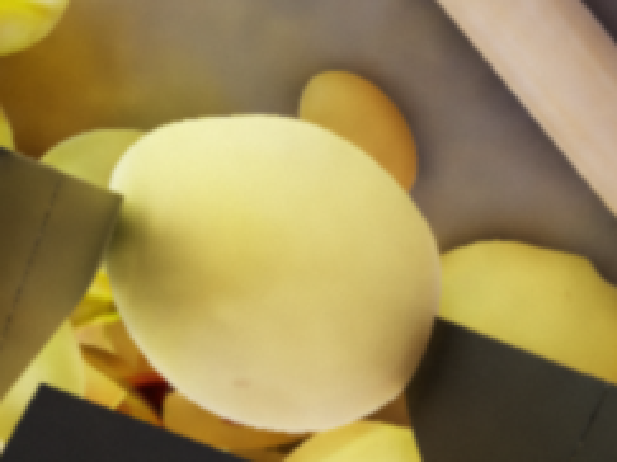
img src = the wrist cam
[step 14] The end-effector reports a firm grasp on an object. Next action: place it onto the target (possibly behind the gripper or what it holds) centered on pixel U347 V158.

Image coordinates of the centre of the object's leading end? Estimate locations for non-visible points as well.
(272, 256)
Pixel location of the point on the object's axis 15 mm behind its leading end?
(261, 319)
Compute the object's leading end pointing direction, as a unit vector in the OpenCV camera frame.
[0.15, -0.54, 0.83]
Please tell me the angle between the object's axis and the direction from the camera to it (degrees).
46 degrees
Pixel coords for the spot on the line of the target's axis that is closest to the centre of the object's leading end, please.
(292, 285)
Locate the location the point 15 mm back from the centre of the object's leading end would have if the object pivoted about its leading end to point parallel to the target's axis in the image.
(248, 304)
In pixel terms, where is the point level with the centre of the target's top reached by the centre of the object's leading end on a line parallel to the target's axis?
(332, 136)
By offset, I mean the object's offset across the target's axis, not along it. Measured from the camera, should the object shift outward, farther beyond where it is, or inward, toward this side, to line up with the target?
Outward
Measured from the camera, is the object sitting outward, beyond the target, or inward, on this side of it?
Inward
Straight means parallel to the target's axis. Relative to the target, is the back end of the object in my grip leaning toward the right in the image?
Yes
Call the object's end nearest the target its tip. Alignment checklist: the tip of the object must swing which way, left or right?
right
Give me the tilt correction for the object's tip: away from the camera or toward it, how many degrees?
Away from the camera, 8°
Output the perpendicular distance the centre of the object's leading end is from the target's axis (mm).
7.1 mm
